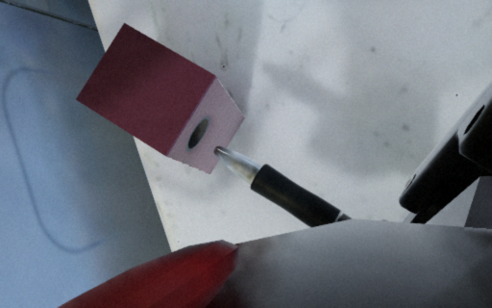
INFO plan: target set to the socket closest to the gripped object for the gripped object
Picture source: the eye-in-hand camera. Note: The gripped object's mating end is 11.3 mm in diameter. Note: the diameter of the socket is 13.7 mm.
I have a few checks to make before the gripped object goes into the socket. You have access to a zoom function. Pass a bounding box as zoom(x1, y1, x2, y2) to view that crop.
zoom(120, 70, 310, 260)
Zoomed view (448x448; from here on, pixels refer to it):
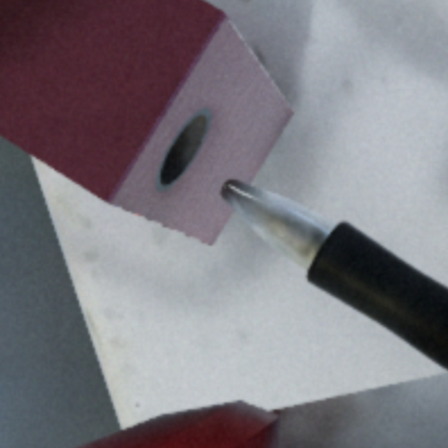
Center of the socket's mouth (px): (183, 150)
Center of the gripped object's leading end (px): (224, 186)
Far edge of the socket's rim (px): (193, 156)
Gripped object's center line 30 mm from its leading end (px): (384, 286)
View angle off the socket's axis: 73°
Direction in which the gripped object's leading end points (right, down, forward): [-0.84, -0.52, 0.18]
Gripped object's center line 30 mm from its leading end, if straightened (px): (384, 284)
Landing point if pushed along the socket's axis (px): (166, 150)
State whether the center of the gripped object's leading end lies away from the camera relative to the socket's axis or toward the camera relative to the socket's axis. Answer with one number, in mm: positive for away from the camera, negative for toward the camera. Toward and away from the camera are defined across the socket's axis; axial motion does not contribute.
-8.0
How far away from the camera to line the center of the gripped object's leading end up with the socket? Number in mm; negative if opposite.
+8.0
